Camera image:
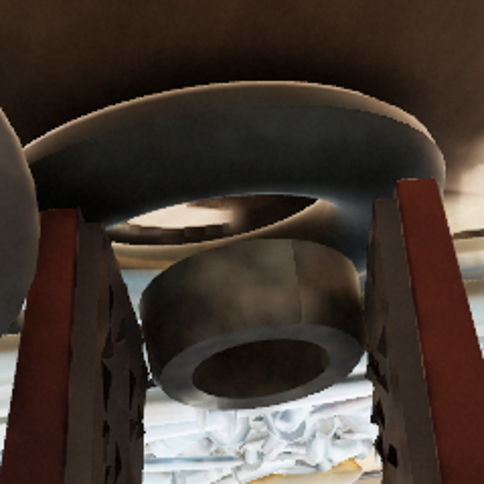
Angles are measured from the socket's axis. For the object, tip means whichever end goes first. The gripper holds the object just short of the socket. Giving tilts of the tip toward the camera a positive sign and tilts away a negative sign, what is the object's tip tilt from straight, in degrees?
-11°
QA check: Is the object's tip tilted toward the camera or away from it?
The tip is tilted 11° away from the camera.
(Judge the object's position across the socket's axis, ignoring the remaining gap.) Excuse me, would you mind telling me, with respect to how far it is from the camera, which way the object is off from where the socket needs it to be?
Too near the camera
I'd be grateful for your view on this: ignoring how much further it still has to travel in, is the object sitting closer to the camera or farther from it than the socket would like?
closer
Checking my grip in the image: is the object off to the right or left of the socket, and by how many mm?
Right, 3 mm
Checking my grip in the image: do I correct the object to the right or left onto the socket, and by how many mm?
Left, 3 mm
